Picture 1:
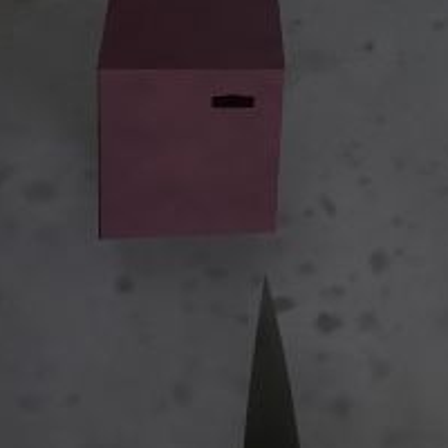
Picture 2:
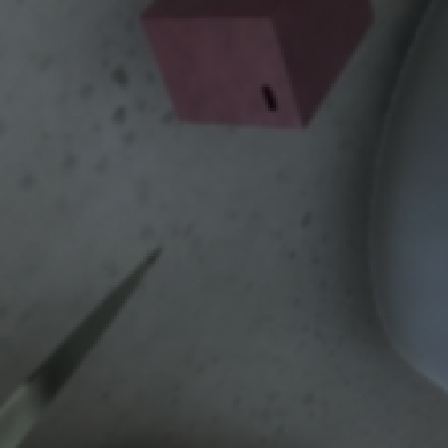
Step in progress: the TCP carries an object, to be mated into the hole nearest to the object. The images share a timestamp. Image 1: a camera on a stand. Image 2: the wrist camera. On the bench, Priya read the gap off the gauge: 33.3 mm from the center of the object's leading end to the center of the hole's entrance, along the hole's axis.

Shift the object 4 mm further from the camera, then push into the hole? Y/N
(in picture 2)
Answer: No. That move goes the wrong way. Tilt the object's tail end 2.8° to the right, pivoting on its leading end. Move the object 4 mm nearer to the camera. Then slide it straight in.
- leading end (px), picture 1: (265, 277)
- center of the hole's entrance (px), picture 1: (232, 101)
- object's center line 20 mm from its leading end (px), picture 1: (270, 414)
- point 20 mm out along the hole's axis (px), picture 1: (234, 186)
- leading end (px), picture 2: (162, 245)
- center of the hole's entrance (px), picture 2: (270, 98)
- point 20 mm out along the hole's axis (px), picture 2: (215, 174)
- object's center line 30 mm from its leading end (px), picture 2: (39, 392)
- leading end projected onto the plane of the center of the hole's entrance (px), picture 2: (258, 112)
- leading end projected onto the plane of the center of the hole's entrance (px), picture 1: (257, 122)
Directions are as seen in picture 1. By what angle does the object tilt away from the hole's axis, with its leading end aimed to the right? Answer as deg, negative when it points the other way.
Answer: 0.8
